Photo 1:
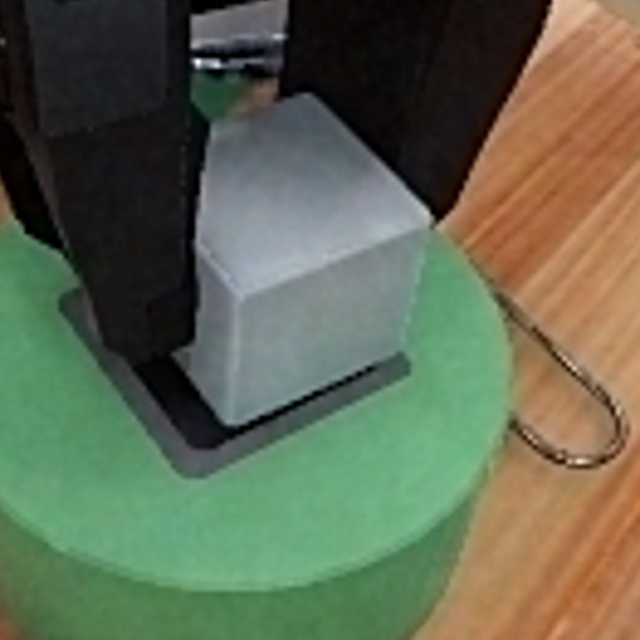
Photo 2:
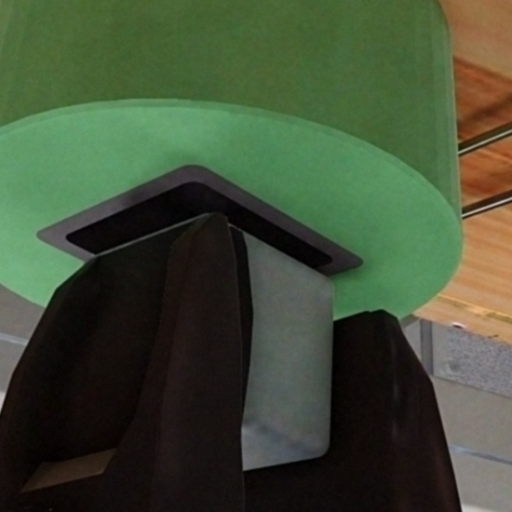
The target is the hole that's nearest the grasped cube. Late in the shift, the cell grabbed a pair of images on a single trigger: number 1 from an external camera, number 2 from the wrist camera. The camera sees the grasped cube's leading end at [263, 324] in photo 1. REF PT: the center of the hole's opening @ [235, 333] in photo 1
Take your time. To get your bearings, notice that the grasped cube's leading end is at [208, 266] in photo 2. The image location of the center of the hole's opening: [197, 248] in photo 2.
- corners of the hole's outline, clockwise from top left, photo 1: [83, 303], [268, 231], [386, 363], [196, 456]
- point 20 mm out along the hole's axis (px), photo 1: [242, 211]
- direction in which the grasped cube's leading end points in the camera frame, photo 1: [-0.17, 0.65, 0.74]
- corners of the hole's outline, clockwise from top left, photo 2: [59, 237], [195, 178], [338, 260], [199, 306]
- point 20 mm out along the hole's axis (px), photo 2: [182, 398]
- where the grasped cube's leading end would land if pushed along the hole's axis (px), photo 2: [209, 260]
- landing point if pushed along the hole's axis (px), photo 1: [263, 329]
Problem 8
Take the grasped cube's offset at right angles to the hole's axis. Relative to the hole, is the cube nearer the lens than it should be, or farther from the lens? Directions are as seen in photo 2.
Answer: Farther
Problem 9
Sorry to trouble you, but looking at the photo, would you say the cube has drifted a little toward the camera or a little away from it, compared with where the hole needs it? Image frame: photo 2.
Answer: away
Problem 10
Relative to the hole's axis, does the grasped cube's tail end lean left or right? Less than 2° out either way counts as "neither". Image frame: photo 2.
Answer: neither
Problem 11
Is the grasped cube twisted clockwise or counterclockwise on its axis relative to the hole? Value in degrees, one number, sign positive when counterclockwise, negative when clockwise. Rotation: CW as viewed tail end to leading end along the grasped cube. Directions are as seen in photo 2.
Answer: -1
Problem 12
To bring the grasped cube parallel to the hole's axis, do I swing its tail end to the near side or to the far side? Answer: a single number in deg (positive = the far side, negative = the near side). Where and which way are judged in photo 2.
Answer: -1
